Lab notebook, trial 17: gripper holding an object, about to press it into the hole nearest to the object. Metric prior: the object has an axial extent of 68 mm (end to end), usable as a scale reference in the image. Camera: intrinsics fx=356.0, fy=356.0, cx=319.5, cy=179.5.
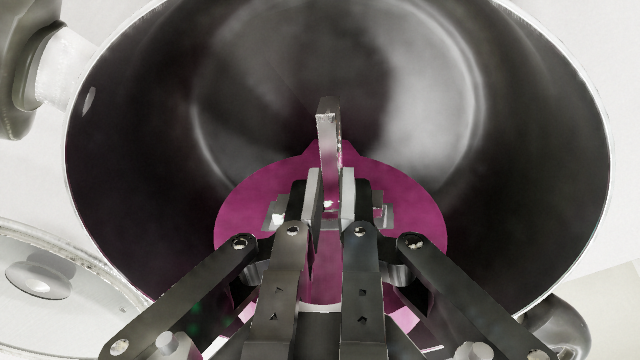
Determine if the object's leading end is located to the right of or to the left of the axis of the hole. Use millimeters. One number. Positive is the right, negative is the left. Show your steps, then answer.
Leading end at [329, 212], hole at [329, 216]
Gap along the axis ≈ 3.3 mm
Pushed straight in, it lands at [329, 216]
Its miss has a component of 0.2 px to the left
Scale that way ≈ 1.85 px/mm
Offset = 0.2 / 1.85 = 0.1 mm
Answer: -0.1
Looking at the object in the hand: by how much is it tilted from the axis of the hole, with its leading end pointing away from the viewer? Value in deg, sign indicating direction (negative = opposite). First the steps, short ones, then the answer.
Leading end at [329, 212]
50 mm back along its center line: [321, 139]
If it were straight, that would be at [331, 131]
The difference has a component of 6.8 px toward the viewer
At about 1.22 px/mm, that's 6.8 / 1.22 = 5.6 mm
Its rear end leans asin(5.6 / 50) = 6° that way, so its leading end points away from the viewer
Answer: 6
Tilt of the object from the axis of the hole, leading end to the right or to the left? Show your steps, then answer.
Leading end at [329, 212]
50 mm back along its center line: [321, 139]
If it were straight, that would be at [331, 131]
The difference has a component of 9.7 px to the left
At about 2.27 px/mm, that's 9.7 / 2.27 = 4.3 mm
Its rear end leans asin(4.3 / 50) = 5° that way, so its leading end points to the right
Answer: Right
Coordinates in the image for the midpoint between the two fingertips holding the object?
[332, 180]
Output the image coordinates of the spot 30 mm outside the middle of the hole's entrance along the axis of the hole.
[330, 173]
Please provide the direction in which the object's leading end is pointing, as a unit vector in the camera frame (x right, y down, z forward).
[0.09, 0.70, 0.71]
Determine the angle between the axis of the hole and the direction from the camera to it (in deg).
45
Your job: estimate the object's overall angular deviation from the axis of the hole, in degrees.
8
